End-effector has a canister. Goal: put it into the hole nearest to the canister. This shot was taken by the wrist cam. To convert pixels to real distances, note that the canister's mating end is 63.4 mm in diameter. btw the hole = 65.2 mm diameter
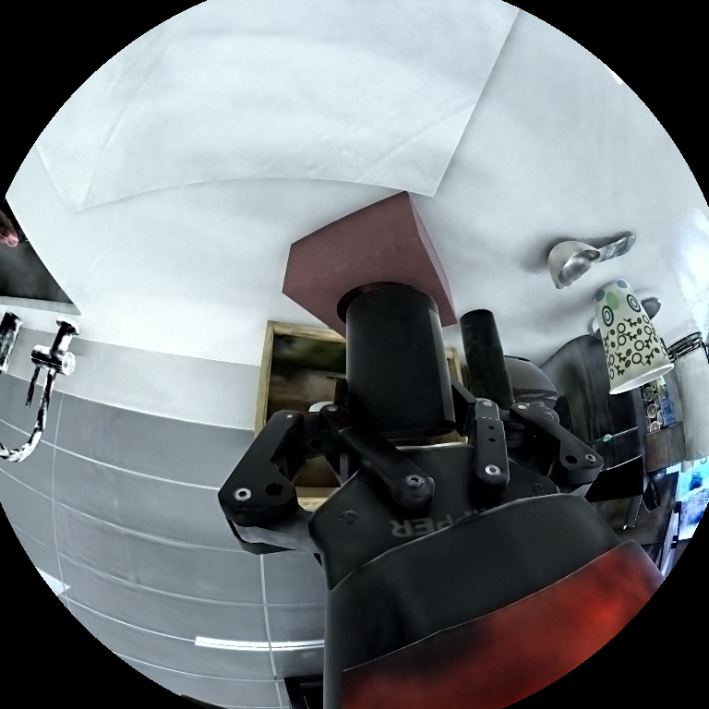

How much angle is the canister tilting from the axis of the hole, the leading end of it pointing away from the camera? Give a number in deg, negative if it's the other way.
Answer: -0.7

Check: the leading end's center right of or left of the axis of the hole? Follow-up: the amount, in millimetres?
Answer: 6.5 mm right

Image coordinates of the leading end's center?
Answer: (391, 311)

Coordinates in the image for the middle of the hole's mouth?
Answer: (382, 310)

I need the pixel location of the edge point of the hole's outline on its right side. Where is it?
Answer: (427, 307)

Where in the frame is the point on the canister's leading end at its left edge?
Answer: (347, 315)

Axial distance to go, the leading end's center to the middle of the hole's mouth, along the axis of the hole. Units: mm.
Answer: 4.1 mm

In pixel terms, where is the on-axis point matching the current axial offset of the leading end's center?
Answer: (382, 315)

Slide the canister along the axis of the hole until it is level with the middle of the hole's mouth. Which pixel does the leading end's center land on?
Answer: (391, 307)

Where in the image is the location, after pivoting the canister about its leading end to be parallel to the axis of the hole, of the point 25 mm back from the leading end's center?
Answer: (394, 344)
